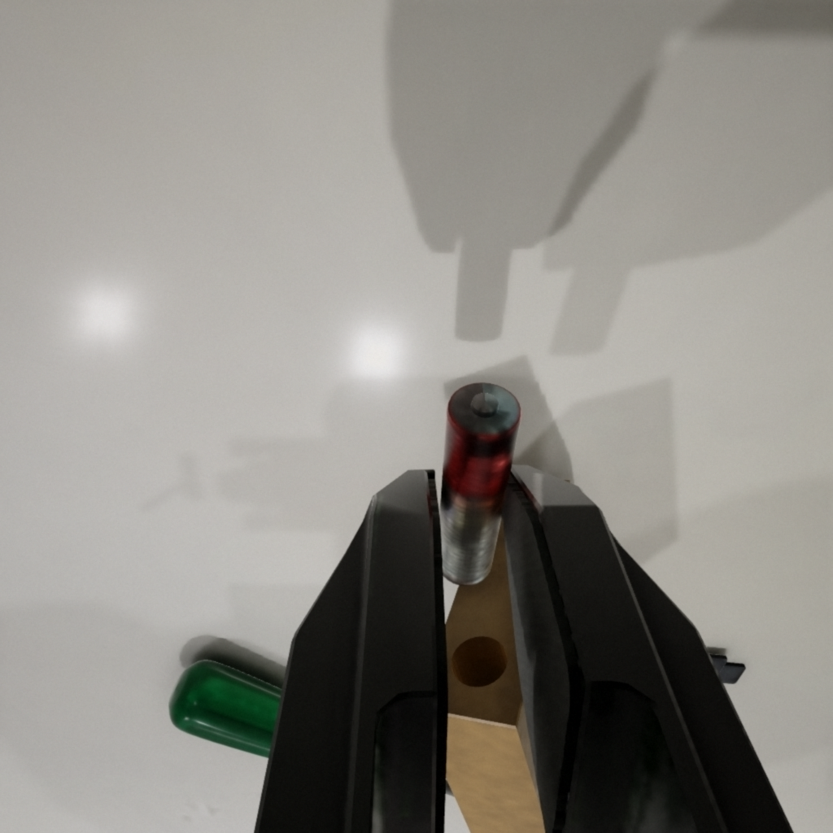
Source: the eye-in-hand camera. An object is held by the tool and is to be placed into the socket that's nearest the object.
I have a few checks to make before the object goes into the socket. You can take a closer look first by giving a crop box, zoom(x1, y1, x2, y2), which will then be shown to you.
zoom(220, 403, 650, 833)
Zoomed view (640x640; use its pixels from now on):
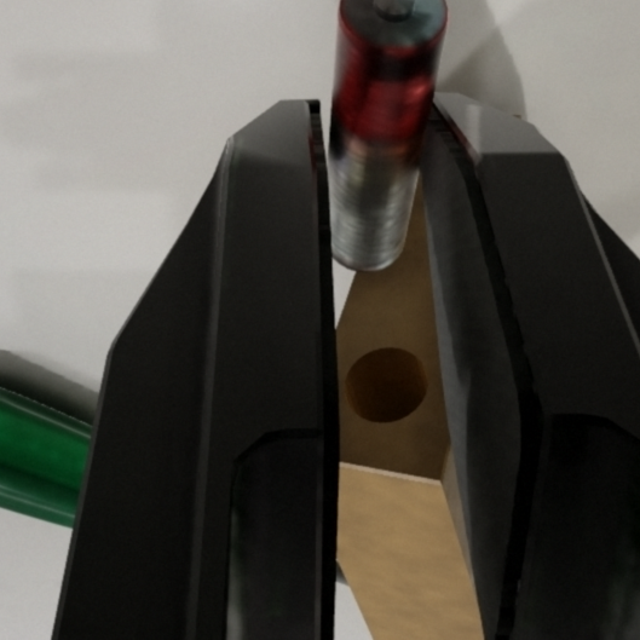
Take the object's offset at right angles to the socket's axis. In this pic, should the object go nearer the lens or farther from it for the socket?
Nearer
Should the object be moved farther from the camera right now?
No
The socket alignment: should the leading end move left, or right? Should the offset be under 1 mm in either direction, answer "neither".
Left
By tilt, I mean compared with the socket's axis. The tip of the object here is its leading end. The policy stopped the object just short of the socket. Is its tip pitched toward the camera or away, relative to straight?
Its tip is pitched away from the camera.
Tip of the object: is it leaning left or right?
Left.
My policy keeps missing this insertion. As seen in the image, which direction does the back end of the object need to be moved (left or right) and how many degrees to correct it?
Left, 11.5 degrees
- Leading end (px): (363,238)
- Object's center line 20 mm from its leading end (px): (375,148)
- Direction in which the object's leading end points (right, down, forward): [-0.01, 0.66, 0.75]
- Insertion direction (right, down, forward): [0.25, 0.80, 0.54]
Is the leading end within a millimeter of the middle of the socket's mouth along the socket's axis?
No
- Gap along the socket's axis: 17.7 mm
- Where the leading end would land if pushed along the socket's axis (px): (390,327)
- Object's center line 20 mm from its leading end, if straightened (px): (326,118)
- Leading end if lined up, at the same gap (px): (356,294)
